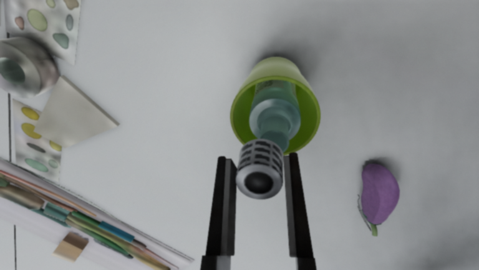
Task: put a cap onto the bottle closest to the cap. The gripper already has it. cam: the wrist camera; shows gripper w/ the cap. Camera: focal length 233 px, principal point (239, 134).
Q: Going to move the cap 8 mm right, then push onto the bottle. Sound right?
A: Yes. It's already straight, so go ahead.
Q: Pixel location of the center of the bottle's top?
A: (274, 143)
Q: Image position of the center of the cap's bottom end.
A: (261, 157)
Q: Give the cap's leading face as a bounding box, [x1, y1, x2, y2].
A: [239, 138, 283, 174]
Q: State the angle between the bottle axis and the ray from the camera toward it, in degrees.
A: 33
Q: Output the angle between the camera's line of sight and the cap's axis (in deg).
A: 36
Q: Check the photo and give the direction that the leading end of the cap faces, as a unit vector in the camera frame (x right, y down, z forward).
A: [0.14, -0.50, 0.85]
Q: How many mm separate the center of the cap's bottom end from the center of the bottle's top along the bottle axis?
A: 17 mm
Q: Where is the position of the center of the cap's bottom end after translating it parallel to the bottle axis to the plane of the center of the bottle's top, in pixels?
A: (262, 142)
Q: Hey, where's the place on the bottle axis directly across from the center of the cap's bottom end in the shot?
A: (274, 158)
